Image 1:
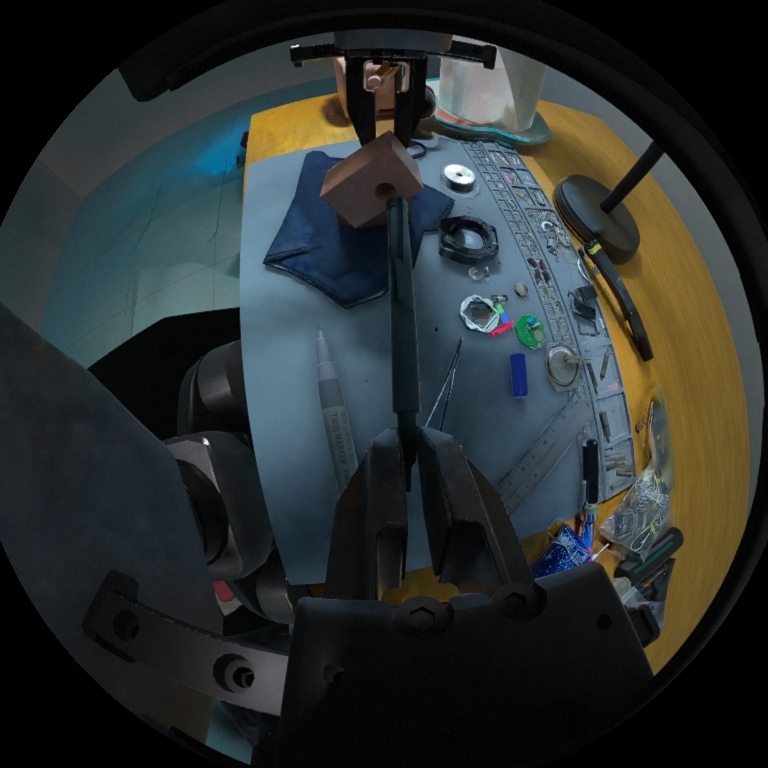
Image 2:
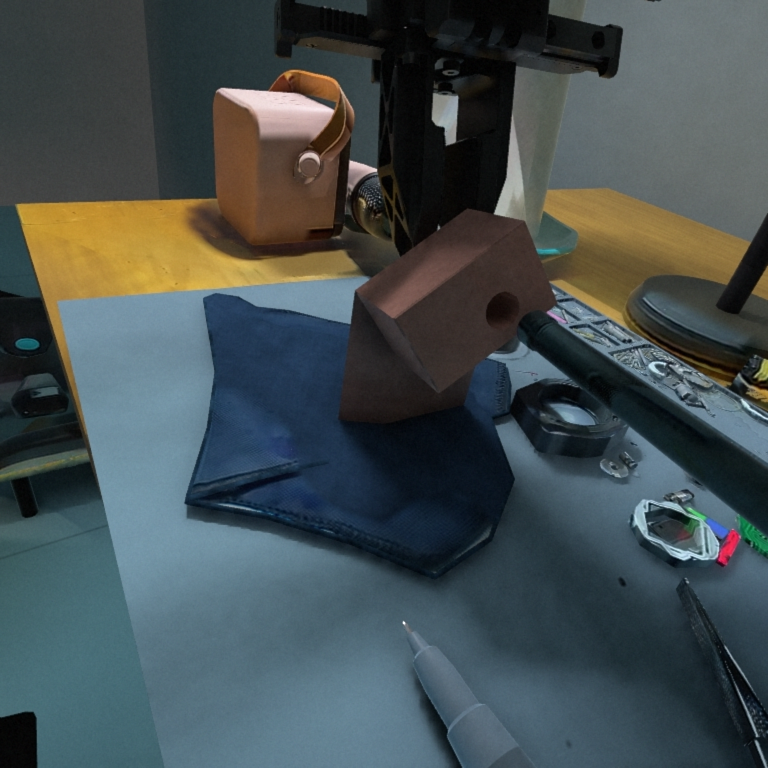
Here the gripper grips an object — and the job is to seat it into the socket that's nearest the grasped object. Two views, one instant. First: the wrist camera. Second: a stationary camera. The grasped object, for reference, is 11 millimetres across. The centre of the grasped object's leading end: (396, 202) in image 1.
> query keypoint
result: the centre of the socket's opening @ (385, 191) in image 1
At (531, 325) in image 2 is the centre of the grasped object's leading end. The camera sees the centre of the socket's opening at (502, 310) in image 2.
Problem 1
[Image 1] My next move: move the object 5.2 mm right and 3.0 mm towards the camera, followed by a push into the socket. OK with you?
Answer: No. That move goes the wrong way. Tilt the object's rear end 8 deg towards the camera, pivoting on its leading end. Move the object 5.2 mm left and 3.0 mm towards the camera. Then guide it straight in.
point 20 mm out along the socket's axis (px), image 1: (386, 211)
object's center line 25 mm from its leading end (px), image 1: (398, 235)
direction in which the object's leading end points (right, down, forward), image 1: [-0.02, -0.97, 0.23]
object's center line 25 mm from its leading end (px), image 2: (585, 366)
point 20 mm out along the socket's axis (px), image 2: (543, 330)
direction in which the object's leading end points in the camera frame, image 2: [-0.35, -0.50, 0.79]
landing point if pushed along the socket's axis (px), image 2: (516, 318)
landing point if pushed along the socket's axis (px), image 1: (395, 195)
